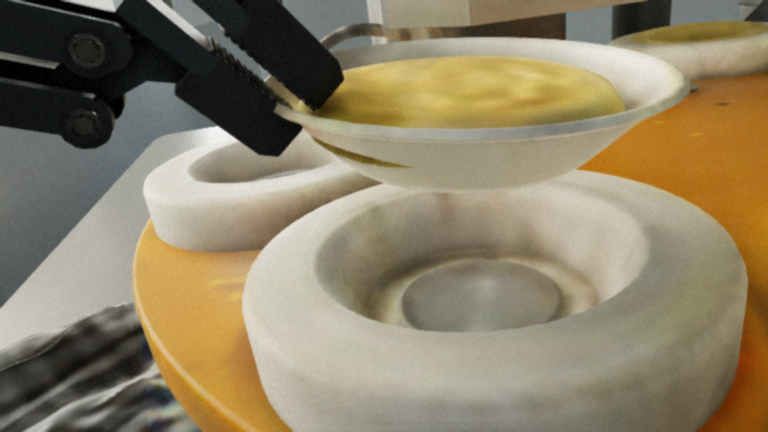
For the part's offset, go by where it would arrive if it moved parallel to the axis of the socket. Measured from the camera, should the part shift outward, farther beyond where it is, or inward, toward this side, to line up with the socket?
Outward
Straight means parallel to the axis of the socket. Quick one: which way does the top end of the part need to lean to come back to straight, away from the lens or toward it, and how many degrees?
Away from the lens, 3°
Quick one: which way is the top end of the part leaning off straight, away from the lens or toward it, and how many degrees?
Toward the lens, 3°
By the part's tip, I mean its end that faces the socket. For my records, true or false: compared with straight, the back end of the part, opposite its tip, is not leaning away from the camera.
True
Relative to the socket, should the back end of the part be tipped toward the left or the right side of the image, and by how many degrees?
Toward the left side, 5 degrees
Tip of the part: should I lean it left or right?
Right.
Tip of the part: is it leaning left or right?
Left.
